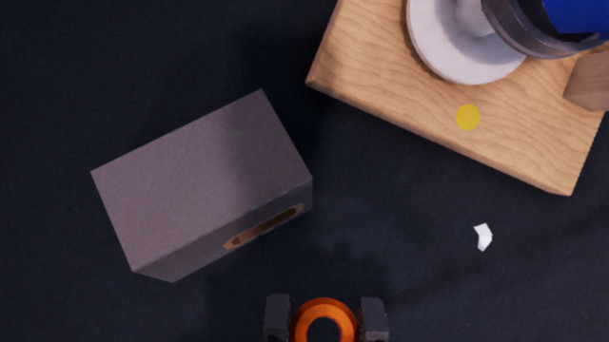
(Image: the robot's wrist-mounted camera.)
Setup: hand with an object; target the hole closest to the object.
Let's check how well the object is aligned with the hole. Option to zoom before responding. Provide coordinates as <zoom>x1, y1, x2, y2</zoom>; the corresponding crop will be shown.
<zoom>210, 152, 400, 342</zoom>
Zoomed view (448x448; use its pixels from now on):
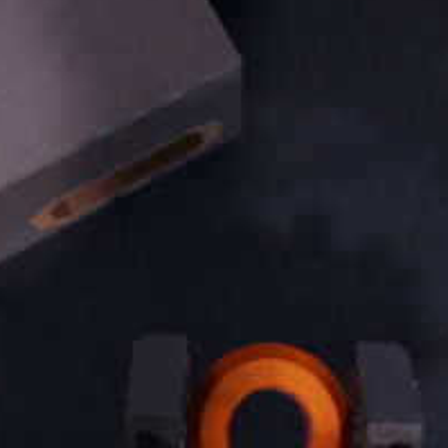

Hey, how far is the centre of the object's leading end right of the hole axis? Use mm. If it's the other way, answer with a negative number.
+0.9

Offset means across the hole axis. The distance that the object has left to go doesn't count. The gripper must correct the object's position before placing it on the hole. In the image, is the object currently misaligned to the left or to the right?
To the right

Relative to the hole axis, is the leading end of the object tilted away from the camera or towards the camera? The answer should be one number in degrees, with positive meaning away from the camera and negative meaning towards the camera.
0

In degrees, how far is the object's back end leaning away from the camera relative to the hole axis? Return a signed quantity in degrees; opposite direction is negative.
0

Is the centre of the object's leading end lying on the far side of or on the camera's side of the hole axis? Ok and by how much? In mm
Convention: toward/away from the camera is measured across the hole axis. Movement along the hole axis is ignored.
2.5 mm to the far side
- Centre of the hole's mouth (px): (128, 176)
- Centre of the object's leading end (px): (228, 354)
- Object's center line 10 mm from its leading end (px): (258, 412)
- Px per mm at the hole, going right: 6.1
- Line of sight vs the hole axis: 78°
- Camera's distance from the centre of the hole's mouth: 18.6 cm
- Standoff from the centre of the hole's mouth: 32.7 mm
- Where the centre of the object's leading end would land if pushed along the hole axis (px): (134, 176)
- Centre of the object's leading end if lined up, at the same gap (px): (223, 356)
